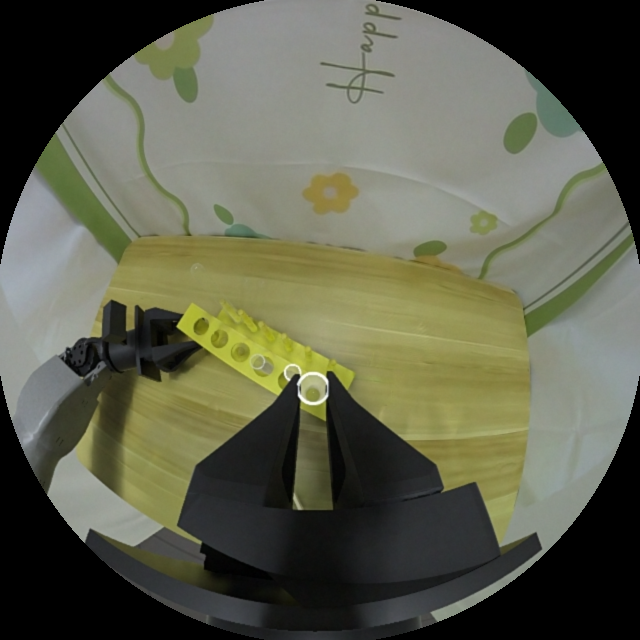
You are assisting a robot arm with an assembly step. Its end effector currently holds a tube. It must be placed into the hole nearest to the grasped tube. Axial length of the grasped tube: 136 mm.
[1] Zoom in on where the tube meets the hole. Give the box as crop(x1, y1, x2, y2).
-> crop(260, 350, 360, 450)
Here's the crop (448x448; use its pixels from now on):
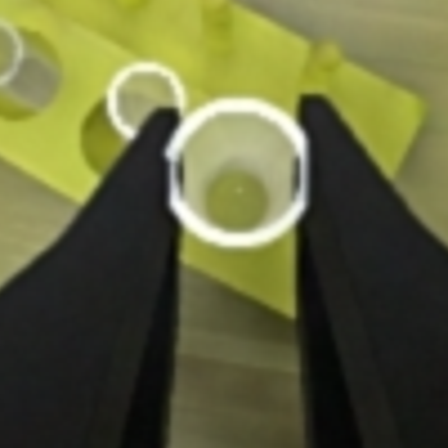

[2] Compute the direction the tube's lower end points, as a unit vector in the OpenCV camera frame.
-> [-0.03, 0.35, 0.94]

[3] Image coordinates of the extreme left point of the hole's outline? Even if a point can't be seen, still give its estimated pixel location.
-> [197, 202]

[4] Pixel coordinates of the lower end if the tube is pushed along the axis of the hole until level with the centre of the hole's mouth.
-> [236, 202]

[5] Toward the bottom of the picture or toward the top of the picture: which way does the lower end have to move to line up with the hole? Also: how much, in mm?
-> 0 mm

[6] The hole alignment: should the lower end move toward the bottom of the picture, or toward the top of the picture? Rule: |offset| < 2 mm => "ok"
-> ok

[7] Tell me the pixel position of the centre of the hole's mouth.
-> [246, 203]

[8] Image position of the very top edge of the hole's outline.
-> [247, 155]

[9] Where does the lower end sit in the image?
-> [236, 202]

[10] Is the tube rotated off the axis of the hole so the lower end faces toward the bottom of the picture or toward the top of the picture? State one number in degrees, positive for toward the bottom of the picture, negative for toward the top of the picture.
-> +0.4

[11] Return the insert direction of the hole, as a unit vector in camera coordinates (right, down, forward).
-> [-0.02, 0.34, 0.94]

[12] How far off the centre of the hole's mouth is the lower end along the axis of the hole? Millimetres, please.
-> Can't tell exactly when looking along the axis: probably 0 to 21 mm. A look from the side would settle it.
